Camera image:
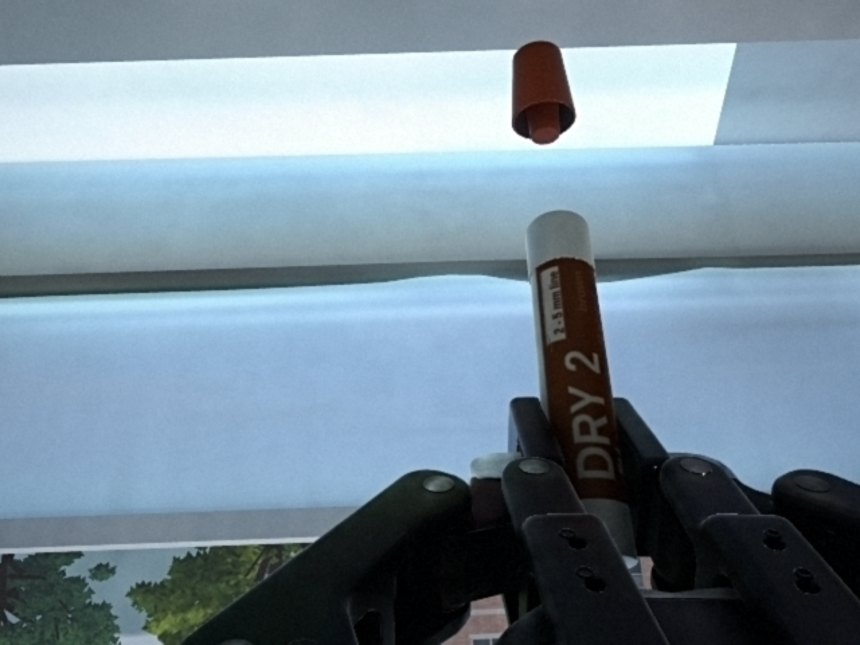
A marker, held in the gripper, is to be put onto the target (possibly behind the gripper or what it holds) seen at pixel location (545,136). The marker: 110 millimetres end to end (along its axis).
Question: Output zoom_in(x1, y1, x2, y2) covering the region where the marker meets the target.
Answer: zoom_in(440, 30, 740, 330)
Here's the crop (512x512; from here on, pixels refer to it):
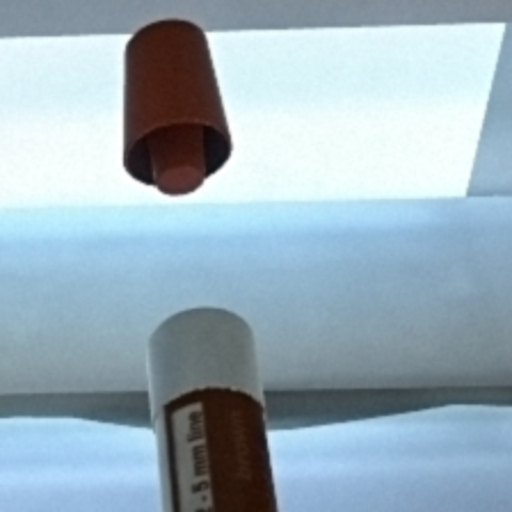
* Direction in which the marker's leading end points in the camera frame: [0.01, -0.83, 0.55]
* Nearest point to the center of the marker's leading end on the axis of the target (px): [197, 331]
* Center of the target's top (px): [180, 182]
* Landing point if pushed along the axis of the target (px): [182, 194]
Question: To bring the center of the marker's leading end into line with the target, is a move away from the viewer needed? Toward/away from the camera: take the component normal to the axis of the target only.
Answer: No
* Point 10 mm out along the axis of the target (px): [186, 232]
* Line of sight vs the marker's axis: 49°
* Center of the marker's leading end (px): [199, 341]
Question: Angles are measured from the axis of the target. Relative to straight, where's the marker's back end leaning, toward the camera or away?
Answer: It's leaning toward the camera.
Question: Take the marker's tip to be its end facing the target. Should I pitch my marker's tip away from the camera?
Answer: No.
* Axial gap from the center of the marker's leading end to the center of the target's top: 29 mm
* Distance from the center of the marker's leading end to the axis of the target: 4 mm
